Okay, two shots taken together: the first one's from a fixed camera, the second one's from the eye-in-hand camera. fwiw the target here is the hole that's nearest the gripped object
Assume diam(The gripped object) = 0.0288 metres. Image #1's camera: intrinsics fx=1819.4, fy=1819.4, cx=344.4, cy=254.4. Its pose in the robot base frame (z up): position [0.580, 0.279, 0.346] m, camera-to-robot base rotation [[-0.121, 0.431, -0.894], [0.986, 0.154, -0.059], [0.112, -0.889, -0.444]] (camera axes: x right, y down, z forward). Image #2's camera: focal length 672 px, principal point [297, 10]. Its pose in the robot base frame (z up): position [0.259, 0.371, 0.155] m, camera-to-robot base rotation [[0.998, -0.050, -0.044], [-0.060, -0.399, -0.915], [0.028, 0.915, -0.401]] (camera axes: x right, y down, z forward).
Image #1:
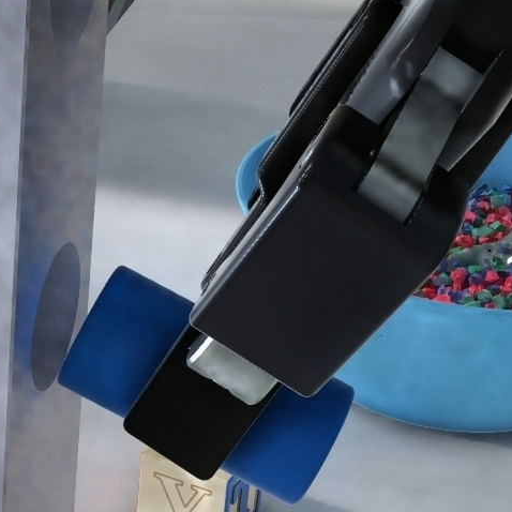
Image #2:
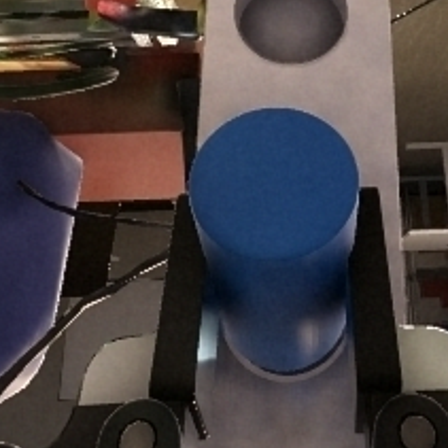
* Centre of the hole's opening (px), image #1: [56, 316]
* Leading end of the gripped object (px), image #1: [87, 322]
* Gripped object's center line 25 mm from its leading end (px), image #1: [191, 377]
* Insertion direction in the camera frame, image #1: [-0.98, -0.18, 0.11]
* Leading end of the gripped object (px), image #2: [284, 304]
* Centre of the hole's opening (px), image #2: [287, 304]
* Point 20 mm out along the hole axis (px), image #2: [285, 304]
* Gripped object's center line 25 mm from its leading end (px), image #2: [280, 257]
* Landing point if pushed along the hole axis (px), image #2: [285, 304]
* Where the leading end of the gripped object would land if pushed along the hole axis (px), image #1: [57, 316]
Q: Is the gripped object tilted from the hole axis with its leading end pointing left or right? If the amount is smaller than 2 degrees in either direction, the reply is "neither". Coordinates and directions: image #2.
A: neither
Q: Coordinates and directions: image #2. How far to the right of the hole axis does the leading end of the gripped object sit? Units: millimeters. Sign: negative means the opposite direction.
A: -0.5
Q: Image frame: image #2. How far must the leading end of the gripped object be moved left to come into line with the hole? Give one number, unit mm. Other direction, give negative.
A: -0.5
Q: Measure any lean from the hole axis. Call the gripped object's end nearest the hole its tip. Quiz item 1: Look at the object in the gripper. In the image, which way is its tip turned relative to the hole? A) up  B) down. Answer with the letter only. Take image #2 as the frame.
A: B
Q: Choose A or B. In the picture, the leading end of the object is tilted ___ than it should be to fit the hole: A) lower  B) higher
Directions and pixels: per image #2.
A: A
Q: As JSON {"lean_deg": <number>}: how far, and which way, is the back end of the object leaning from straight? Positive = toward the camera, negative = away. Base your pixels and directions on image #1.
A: {"lean_deg": -11}
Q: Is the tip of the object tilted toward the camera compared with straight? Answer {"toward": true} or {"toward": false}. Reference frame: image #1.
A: {"toward": true}
